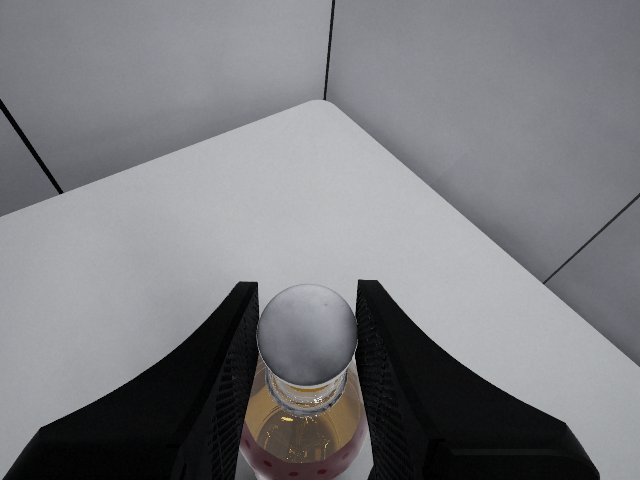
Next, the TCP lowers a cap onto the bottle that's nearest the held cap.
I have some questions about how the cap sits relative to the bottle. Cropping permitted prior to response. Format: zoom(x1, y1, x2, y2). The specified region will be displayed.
zoom(210, 240, 380, 410)
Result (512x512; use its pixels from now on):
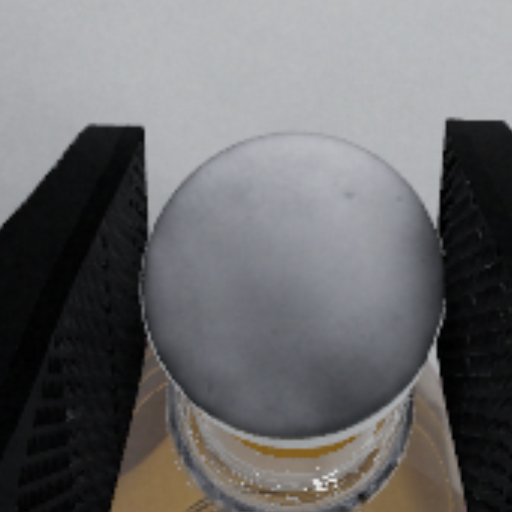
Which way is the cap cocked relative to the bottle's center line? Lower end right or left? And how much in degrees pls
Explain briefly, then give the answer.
Lower end at (296, 298)
10 mm back along its center line: (294, 279)
If it were straight, that would be at (301, 260)
The difference has a component of 5.1 px left
At about 10.01 px/mm, that's 5.1 / 10.01 = 0.5 mm
Its top leans asin(0.5 / 10) = 3° that way, so its lower end points right
=> 3° right
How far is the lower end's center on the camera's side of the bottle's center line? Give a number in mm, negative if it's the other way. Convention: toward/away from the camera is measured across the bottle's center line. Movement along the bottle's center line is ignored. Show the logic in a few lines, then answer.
Lower end at (296, 298), bottle at (296, 353)
Gap along the axis ≈ 9.5 mm
Pushed straight on, it lands at (293, 330)
Its miss has a component of 22.2 px away from the camera
Scale that way ≈ 8.66 px/mm
Offset = 22.2 / 8.66 = 2.6 mm
=> -2.6
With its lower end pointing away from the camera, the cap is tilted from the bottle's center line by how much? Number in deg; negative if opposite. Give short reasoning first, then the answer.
If it were straight, the cap would be seen about 22° from end-on
It's seen about 11° from end-on
Its top leans 22 - 11 = 11° towards the camera, so its lower end points away from the camera
=> +11
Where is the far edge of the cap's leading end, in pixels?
(313, 163)
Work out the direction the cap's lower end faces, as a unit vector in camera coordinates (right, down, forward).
[0.00, 0.42, 0.91]
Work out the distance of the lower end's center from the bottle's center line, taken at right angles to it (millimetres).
2.7
